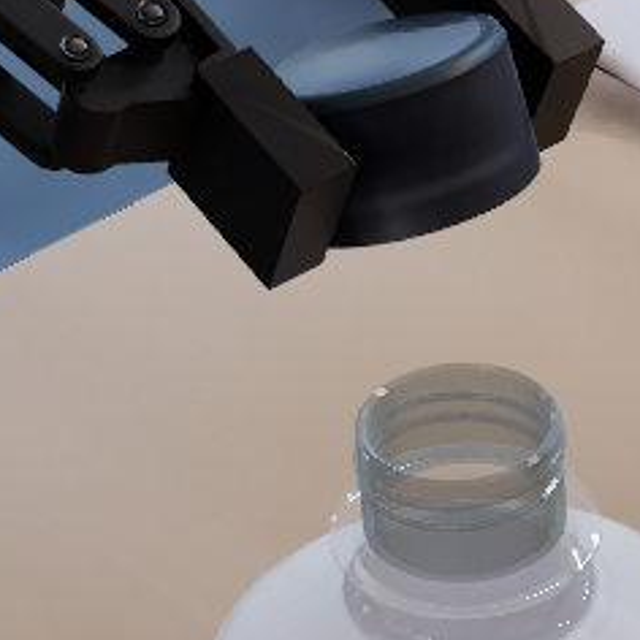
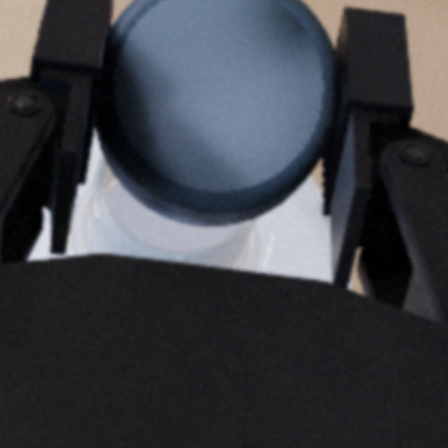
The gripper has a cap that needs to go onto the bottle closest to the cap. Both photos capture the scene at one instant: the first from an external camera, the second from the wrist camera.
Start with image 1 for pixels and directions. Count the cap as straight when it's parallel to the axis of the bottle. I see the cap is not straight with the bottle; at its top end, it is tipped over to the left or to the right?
It is tipped to the left.
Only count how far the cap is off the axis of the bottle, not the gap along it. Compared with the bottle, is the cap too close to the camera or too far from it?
Too far
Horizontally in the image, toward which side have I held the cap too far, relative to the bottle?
The left.
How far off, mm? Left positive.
3 mm
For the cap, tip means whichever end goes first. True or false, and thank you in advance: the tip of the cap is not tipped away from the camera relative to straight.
True
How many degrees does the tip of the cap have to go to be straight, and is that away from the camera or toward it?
15.5°, away from the camera
